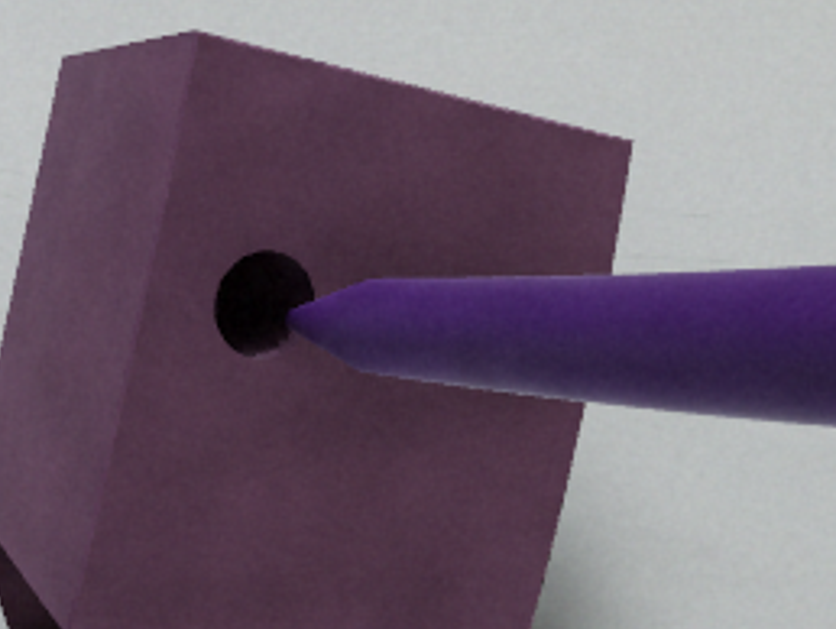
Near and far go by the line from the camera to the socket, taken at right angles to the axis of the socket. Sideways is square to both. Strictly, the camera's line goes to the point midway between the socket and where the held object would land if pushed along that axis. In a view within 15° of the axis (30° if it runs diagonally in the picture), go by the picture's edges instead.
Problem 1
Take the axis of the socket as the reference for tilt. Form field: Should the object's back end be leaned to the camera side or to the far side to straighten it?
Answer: The back end should be leaned 4° to the far side.
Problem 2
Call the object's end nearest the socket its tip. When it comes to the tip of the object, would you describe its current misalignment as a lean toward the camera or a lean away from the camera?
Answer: Away
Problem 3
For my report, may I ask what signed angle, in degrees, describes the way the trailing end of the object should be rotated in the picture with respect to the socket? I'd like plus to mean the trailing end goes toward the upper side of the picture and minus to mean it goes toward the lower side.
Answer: -5°
